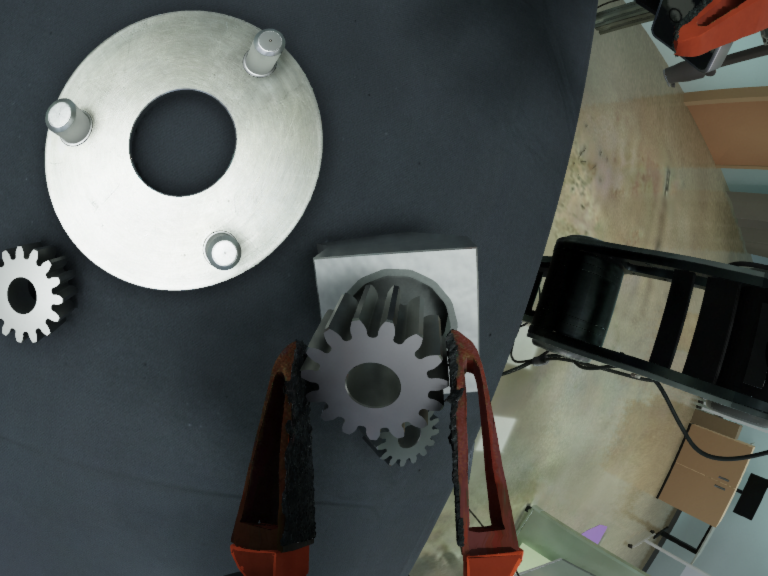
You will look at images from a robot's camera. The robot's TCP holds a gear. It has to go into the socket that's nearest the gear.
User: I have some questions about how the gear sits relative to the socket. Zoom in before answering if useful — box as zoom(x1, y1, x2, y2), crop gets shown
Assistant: zoom(260, 140, 520, 400)
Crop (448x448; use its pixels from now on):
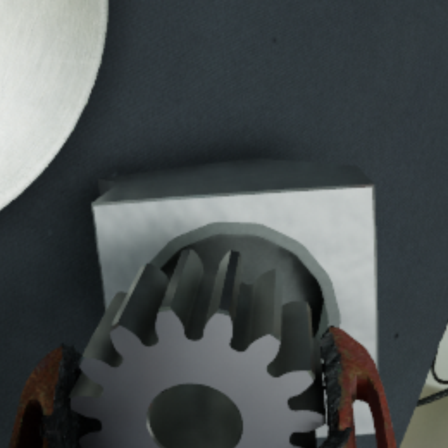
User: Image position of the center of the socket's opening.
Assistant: (234, 324)
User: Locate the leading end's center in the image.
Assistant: (210, 349)
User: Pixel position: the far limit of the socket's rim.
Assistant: (219, 406)
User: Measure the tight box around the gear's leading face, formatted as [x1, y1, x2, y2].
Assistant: [105, 248, 319, 437]
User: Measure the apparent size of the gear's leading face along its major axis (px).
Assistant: 215 px
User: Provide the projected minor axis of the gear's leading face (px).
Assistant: 188 px
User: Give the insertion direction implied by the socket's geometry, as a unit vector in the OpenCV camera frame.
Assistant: [0.08, -0.26, 0.96]
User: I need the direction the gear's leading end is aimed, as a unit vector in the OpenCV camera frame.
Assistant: [0.10, -0.36, 0.93]
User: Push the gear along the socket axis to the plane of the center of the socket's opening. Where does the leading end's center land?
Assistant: (219, 303)
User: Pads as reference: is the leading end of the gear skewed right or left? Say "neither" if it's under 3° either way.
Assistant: neither
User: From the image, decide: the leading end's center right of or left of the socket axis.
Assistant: left
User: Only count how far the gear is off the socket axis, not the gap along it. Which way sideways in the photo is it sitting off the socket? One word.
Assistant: left
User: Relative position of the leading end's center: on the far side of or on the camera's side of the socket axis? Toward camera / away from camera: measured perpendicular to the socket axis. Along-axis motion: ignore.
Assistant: camera's side
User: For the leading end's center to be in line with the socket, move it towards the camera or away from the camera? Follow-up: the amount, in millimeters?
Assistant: away, 5 mm
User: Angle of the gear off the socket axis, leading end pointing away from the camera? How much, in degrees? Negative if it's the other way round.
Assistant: -7
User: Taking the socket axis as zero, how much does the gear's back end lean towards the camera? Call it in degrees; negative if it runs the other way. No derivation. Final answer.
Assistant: -7
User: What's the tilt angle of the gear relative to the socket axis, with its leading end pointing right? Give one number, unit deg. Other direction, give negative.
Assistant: 0
